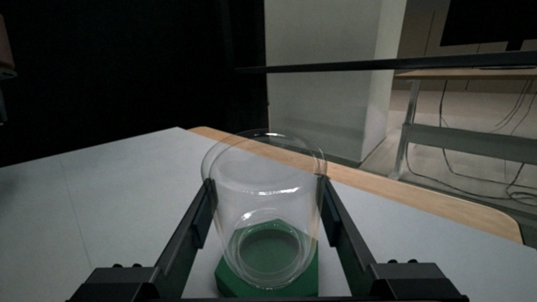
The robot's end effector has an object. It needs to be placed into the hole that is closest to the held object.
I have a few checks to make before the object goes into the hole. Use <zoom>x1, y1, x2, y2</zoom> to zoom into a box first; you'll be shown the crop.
<zoom>110, 42, 370, 302</zoom>
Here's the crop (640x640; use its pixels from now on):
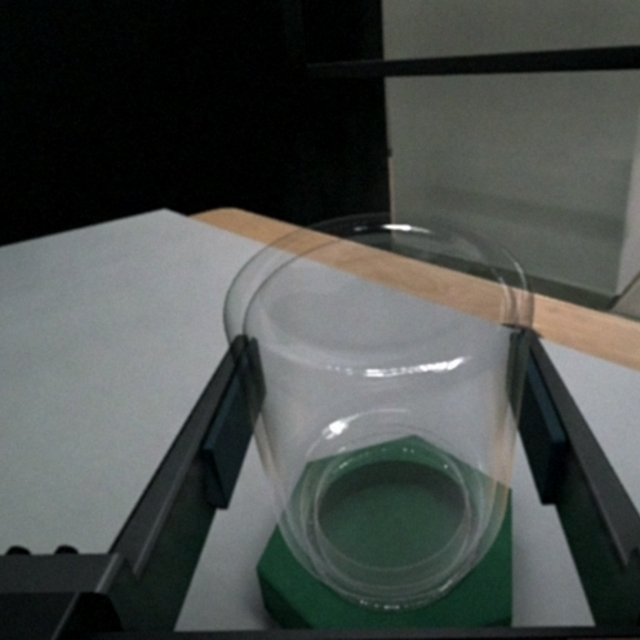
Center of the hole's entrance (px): (392, 524)
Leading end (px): (392, 517)
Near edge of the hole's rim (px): (397, 613)
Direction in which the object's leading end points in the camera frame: [0.04, 0.85, 0.53]
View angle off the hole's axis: 41 deg
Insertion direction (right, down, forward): [0.04, 0.92, 0.38]
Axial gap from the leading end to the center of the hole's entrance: 8.9 mm
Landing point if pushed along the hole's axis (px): (393, 535)
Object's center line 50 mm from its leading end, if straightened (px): (386, 401)

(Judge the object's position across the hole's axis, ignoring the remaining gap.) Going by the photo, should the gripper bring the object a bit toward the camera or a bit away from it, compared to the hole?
A bit away from the camera, 4.9 mm.

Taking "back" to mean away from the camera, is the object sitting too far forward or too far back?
too far forward

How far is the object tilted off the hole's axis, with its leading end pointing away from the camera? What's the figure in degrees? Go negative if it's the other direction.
9
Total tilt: 9 deg
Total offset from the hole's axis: 4.9 mm
